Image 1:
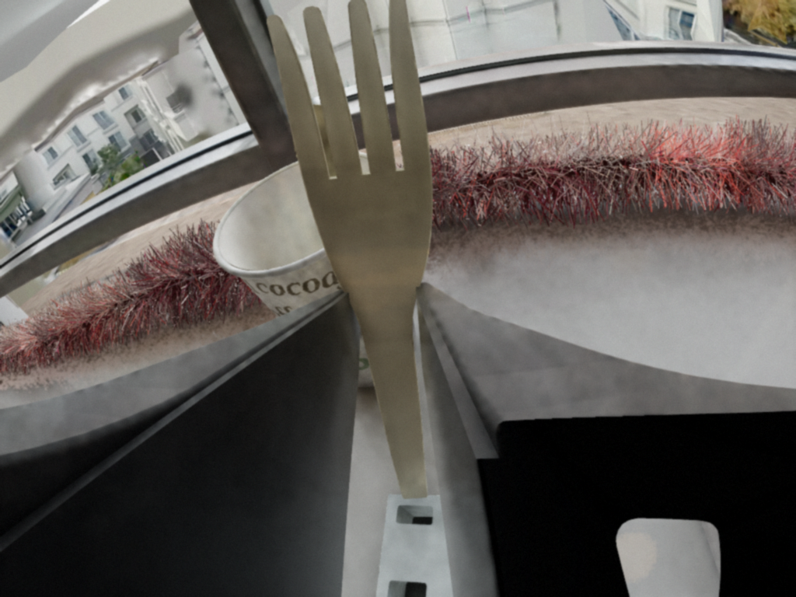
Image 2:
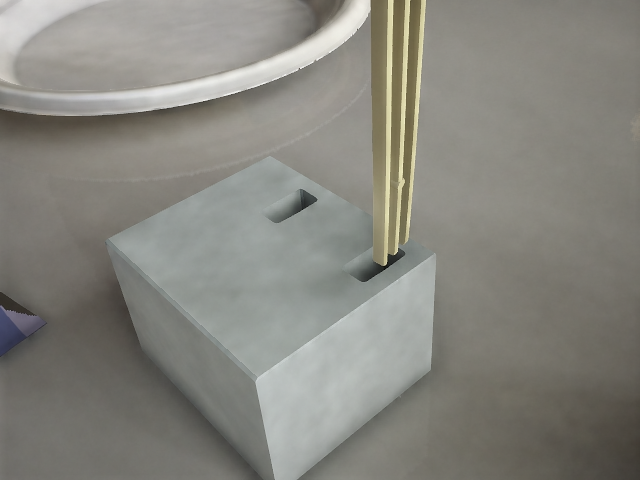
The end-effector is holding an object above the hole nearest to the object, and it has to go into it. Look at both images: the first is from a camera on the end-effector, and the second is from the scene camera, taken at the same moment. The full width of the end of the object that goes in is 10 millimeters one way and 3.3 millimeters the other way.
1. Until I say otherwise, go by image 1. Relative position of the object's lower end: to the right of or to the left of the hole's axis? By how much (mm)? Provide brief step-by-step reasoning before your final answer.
Leading end at (415, 494), hole at (414, 514)
Gap along the axis ≈ 7.6 mm
Pushed straight in, it lands at (419, 499)
Its miss has a component of 5.2 px right
Scale that way ≈ 2.49 px/mm
Offset = 5.2 / 2.49 = 2.1 mm
Answer: right, 2.1 mm

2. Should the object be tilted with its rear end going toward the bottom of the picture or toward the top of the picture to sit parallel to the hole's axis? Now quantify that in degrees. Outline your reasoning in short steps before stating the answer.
Leading end at (415, 494)
50 mm back along its center line: (402, 425)
If it were straight, that would be at (374, 452)
The difference has a component of 26.9 px toward the top of the picture
At about 3.3 px/mm, that's 26.9 / 3.3 = 8.2 mm
Its rear end leans asin(8.2 / 50) = 9° that way, so its leading end points toward the bottom of the picture
Answer: down, 9 degrees

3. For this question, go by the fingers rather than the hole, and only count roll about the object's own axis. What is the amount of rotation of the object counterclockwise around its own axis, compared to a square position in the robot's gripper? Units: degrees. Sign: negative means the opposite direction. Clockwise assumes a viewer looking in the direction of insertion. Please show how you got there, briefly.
Across its leading end, its midline runs from (402, 495) to (427, 493)
Square in the fingers, that would run from (402, 495) to (427, 493)
So it's rolled about 0°
Answer: 0

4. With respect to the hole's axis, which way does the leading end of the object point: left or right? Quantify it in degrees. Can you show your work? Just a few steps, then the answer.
Leading end at (415, 494)
50 mm back along its center line: (402, 425)
If it were straight, that would be at (374, 452)
The difference has a component of 26.8 px right
At about 3.51 px/mm, that's 26.8 / 3.51 = 7.6 mm
Its rear end leans asin(7.6 / 50) = 9° that way, so its leading end points left
Answer: left, 9 degrees

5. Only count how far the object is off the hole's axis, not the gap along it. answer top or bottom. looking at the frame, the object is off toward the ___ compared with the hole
top

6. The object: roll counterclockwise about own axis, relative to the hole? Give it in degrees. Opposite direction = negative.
8

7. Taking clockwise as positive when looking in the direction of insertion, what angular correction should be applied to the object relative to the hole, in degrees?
8°
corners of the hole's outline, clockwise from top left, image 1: (397, 504), (433, 505), (432, 524), (395, 523)
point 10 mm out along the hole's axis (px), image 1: (408, 509)
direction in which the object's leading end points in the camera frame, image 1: [0.10, 0.78, 0.62]
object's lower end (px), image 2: (390, 251)
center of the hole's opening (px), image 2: (374, 260)
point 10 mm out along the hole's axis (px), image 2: (373, 226)
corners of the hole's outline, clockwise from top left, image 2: (339, 267), (384, 238), (408, 253), (363, 284)
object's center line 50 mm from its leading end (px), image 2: (400, 63)
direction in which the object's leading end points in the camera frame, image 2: [0.05, 0.61, 0.79]
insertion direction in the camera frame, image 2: [0.07, 0.77, 0.63]
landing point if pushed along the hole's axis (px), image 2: (391, 277)

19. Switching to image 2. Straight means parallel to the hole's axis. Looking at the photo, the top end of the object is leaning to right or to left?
right
